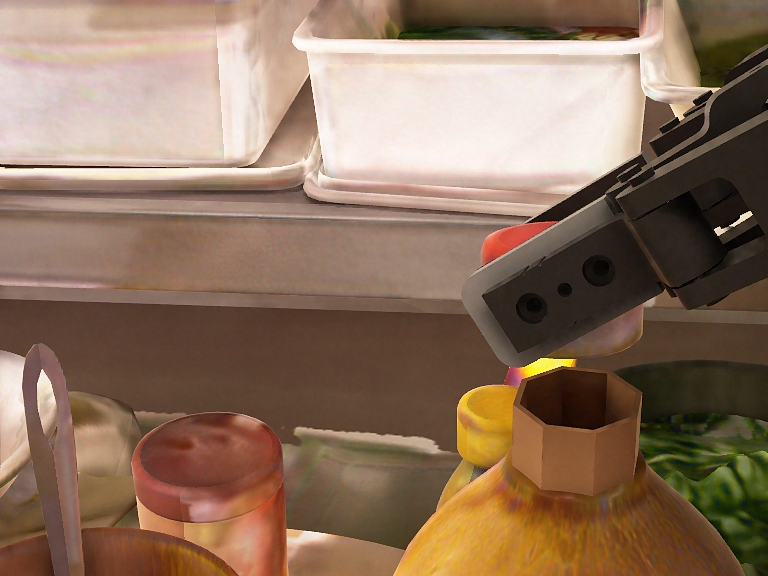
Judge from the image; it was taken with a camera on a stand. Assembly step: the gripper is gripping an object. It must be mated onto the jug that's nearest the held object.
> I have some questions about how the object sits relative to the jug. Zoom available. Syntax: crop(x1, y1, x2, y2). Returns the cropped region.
crop(400, 220, 710, 530)
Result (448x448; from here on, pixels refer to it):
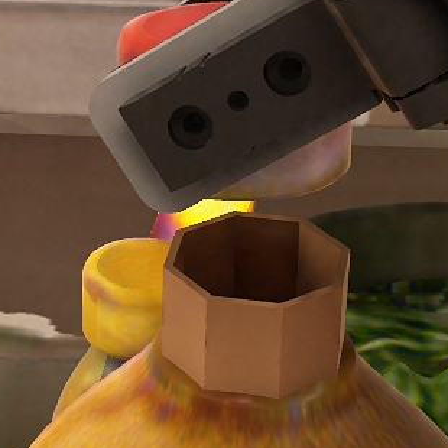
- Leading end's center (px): x=232, y=164
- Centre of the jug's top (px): x=257, y=257
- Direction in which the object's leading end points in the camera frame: [0.02, 0.96, 0.29]
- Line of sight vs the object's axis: 71°
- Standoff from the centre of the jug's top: 18 mm
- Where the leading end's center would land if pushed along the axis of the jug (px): x=229, y=265

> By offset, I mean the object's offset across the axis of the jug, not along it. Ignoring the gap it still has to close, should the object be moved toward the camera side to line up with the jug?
No

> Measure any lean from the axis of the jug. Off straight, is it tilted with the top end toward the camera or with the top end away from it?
Top away

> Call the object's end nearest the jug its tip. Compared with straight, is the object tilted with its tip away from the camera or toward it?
It's tilted with its tip toward the camera.
